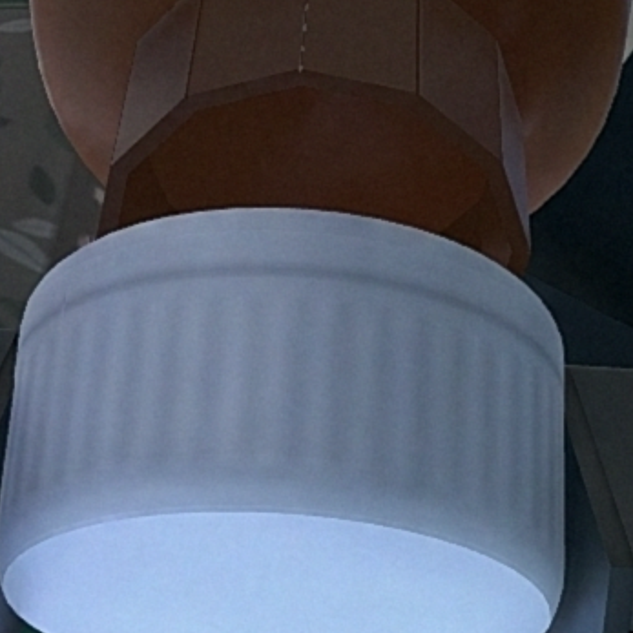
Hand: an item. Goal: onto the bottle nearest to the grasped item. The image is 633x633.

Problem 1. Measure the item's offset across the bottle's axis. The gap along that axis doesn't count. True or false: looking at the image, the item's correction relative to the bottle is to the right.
True
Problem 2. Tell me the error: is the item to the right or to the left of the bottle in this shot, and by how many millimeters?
To the left, 1 millimeter
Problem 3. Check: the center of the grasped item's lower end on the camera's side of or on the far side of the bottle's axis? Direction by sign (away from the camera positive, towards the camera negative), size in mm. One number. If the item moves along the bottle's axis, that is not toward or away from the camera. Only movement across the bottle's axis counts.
0
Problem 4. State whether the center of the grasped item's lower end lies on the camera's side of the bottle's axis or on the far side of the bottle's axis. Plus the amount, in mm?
0 mm
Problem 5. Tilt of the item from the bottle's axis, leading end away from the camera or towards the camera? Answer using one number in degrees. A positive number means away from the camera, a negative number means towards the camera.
-24.3
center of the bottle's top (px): x=309, y=253
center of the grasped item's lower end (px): x=293, y=331
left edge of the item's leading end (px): x=26, y=314
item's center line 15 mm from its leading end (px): x=280, y=528
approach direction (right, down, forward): [0.05, -0.60, 0.80]
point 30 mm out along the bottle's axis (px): x=289, y=540
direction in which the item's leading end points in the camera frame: [0.05, -0.88, 0.48]
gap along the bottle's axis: 9 mm
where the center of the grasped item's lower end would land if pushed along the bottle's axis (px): x=299, y=251
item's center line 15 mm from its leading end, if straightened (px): x=281, y=476
